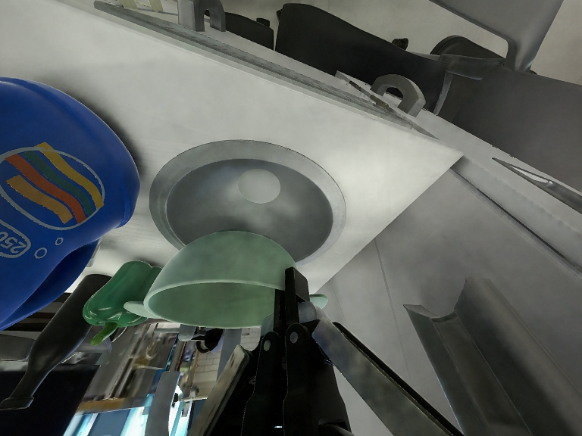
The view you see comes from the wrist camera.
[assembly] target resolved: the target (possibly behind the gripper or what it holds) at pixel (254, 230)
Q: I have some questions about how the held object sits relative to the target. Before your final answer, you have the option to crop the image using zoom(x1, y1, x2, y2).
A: zoom(80, 20, 440, 380)
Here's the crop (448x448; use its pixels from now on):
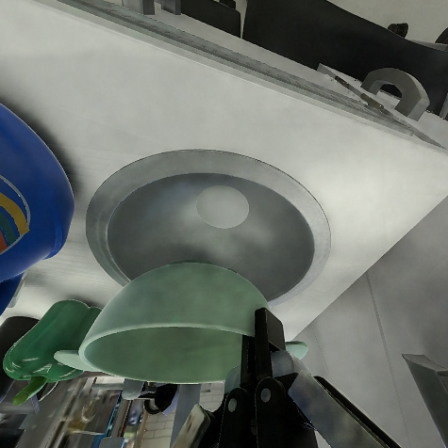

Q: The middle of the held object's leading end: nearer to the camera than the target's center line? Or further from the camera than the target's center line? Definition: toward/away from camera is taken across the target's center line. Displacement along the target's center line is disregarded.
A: further

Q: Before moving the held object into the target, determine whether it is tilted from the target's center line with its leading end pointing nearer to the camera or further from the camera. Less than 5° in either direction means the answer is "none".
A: none

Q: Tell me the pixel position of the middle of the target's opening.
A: (216, 262)

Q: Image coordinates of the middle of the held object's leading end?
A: (201, 286)

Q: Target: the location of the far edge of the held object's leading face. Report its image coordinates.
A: (199, 307)

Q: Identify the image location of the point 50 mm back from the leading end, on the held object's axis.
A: (190, 352)

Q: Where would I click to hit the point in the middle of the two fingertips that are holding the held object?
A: (262, 317)

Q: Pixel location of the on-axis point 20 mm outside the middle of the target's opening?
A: (214, 285)

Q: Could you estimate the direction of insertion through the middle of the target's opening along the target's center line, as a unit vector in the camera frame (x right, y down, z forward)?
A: [-0.06, -0.73, 0.68]

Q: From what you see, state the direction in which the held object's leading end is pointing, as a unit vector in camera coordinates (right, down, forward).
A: [-0.05, -0.74, 0.67]

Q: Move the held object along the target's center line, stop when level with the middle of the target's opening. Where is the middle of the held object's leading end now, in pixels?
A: (201, 284)
